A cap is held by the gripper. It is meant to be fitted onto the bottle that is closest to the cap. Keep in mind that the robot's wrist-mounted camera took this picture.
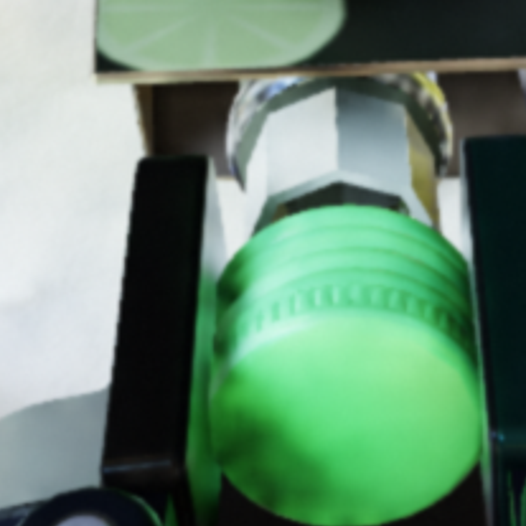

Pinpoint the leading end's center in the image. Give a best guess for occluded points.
[346, 306]
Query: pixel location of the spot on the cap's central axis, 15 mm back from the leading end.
[349, 413]
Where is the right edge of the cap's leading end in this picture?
[479, 300]
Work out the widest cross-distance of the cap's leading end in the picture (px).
266 px
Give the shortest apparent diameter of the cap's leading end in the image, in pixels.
210 px
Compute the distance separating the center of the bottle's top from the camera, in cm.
17.3 cm
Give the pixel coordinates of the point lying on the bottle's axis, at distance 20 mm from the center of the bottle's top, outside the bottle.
[348, 387]
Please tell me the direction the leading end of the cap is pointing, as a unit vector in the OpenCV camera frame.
[-0.06, -0.48, 0.88]
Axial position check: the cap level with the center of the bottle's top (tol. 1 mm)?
No
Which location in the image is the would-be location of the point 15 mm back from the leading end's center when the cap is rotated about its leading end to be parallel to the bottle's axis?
[351, 425]
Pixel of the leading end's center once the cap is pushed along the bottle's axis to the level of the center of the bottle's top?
[343, 215]
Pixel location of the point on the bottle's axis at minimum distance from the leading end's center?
[347, 336]
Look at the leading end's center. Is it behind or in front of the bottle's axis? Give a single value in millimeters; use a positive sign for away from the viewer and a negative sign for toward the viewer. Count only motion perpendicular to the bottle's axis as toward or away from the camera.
-4.1
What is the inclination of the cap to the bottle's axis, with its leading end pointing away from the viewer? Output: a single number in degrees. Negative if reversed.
+5
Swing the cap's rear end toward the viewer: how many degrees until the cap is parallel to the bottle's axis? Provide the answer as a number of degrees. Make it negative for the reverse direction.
-5
